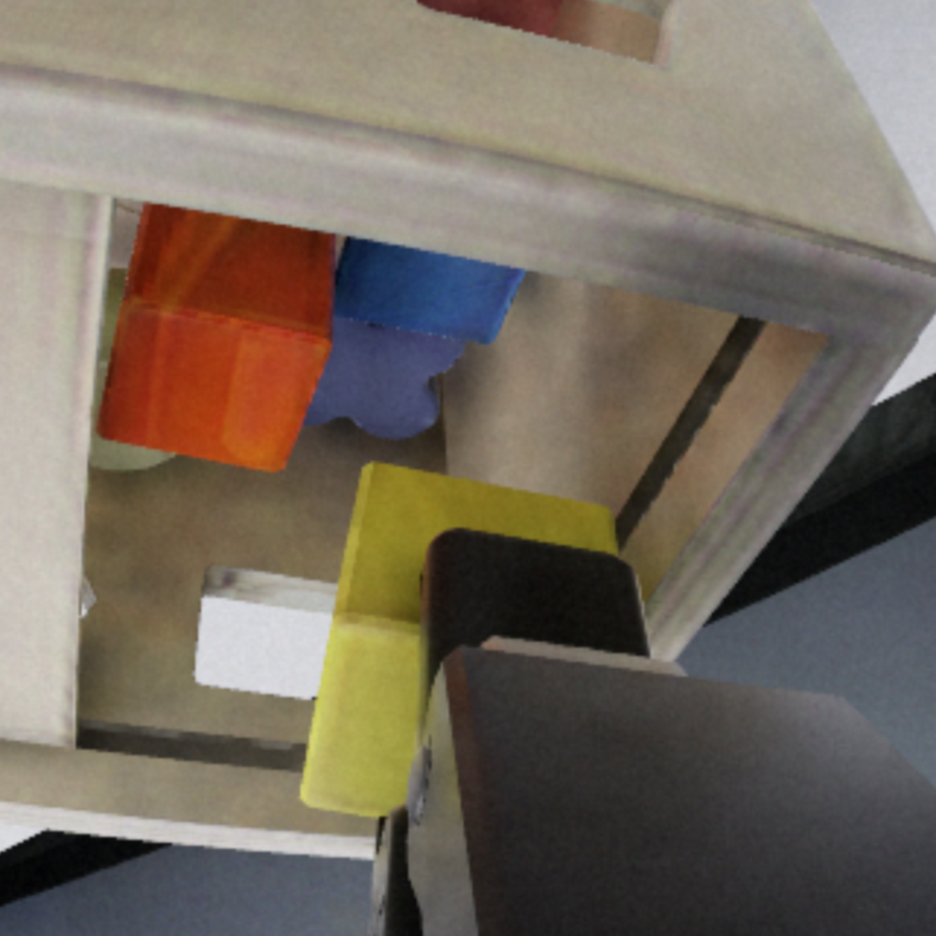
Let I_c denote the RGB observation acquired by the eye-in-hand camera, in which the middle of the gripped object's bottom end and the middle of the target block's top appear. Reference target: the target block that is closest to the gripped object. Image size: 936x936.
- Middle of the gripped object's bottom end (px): [464, 578]
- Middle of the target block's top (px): [433, 268]
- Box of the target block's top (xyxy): [320, 175, 554, 349]
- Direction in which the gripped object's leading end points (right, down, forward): [0.00, -0.58, 0.81]
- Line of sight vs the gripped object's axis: 39°
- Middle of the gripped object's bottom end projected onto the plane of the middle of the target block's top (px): [443, 261]
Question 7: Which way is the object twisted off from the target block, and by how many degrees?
Counterclockwise, 5°
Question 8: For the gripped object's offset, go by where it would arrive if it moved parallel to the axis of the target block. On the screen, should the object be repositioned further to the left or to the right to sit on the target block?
It should be repositioned further to the left.
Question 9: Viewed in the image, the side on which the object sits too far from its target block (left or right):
Right
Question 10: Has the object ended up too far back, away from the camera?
No
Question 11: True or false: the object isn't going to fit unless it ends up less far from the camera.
False
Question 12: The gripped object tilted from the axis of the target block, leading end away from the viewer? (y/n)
Yes
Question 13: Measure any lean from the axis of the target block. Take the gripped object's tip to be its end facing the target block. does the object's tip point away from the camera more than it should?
yes
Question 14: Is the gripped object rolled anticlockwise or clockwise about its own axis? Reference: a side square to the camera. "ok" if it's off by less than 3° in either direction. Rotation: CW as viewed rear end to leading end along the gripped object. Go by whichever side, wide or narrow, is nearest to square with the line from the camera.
Clockwise
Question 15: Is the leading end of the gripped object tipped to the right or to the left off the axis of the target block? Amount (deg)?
Right, 5°
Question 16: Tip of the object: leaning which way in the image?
Right
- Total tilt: 17°
